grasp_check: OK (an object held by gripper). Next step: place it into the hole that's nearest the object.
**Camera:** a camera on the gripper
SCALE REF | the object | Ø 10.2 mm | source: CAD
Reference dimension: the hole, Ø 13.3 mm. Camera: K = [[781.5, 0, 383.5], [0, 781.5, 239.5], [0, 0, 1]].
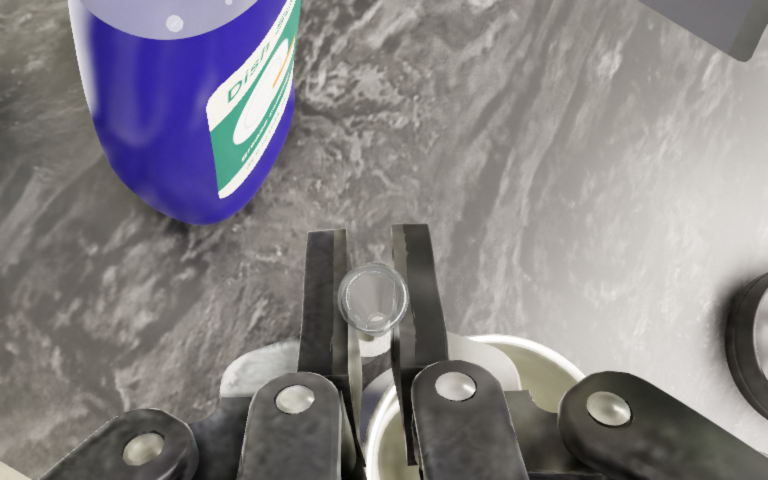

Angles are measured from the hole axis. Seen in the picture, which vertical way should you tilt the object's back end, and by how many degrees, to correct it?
Up, 7°
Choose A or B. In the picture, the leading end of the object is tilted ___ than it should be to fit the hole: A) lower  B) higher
B
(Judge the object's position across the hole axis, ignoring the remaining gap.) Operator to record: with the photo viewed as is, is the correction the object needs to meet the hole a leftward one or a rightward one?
Leftward
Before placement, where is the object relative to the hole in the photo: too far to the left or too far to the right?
It's too far to the right.
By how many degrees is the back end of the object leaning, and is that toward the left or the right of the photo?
8°, toward the left.
